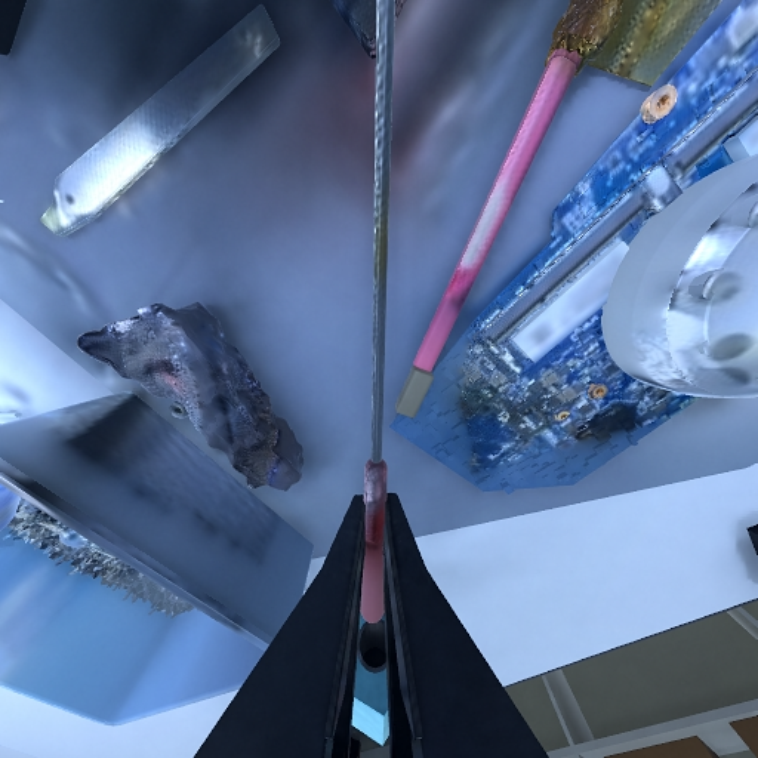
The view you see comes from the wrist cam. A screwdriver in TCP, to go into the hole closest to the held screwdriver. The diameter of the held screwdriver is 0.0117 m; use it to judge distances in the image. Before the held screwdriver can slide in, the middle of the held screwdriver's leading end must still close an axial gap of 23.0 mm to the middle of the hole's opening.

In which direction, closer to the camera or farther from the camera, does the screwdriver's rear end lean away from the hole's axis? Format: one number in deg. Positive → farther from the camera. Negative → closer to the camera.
+1
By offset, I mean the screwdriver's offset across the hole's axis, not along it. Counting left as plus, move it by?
-1.8 mm
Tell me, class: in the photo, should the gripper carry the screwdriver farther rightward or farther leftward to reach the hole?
It should carry it farther rightward.
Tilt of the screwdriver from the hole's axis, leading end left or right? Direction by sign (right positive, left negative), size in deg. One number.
0
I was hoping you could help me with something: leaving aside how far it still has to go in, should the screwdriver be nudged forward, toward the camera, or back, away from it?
forward
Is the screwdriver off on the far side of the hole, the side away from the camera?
Yes
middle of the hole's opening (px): (375, 643)
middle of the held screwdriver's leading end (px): (372, 609)
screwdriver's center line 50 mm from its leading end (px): (374, 530)
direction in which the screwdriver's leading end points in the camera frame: [-0.02, 0.95, 0.31]
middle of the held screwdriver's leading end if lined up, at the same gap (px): (376, 615)
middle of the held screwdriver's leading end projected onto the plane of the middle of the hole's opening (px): (372, 637)
